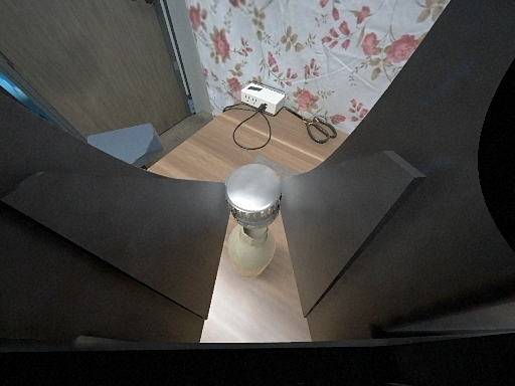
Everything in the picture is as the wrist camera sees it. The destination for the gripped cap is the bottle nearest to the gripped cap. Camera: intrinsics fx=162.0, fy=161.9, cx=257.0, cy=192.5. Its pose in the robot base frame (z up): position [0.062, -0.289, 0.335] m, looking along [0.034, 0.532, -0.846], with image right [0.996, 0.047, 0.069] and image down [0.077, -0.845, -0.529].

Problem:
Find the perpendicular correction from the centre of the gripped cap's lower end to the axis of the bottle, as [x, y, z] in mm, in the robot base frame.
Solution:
[1.9, 6.1, 0.0]
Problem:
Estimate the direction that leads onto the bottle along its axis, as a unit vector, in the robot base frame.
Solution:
[0.00, 0.00, -1.00]
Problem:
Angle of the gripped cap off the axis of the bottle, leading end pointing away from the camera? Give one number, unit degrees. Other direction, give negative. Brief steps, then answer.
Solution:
If it were straight, the gripped cap would be seen about 27° from end-on
It's seen about 25° from end-on
Its upper end leans 27 - 25 = 2° towards the camera, so its leading end points away from the camera
So: 2
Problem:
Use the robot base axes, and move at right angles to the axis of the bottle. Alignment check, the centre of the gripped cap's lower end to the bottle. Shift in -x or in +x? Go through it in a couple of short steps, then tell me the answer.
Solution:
Move right ≈ 1.4 mm, along [1.00, -0.08, 0.00]
Move away from the camera ≈ 6.2 mm, along [0.08, 1.00, 0.00]
x: 1.4 × 1.0 + 6.2 × 0.08 = 1.9 mm
So: +x
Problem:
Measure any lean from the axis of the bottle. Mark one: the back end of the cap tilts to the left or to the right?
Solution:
left
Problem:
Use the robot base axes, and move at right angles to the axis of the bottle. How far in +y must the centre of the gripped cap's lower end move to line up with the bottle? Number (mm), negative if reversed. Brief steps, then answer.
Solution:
Move right ≈ 1.4 mm, along [1.00, -0.08, 0.00]
Move away from the camera ≈ 6.2 mm, along [0.08, 1.00, 0.00]
y: 1.4 × -0.08 + 6.2 × 1.0 = 6.1 mm
So: 6.1
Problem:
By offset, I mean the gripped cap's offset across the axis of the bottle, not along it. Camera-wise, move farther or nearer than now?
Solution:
Farther
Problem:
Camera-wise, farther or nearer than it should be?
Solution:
Nearer
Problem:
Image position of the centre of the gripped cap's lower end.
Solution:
(255, 207)
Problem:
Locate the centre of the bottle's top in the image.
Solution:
(254, 226)
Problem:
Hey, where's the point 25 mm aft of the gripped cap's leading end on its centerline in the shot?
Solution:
(253, 188)
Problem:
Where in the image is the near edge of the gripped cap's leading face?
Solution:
(252, 230)
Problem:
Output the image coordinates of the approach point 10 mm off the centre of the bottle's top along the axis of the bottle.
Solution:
(255, 222)
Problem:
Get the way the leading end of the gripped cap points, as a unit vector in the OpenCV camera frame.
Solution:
[0.05, 0.50, 0.87]
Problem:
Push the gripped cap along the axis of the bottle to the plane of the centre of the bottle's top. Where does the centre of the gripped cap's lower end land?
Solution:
(252, 232)
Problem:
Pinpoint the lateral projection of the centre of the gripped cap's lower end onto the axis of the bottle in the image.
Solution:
(258, 199)
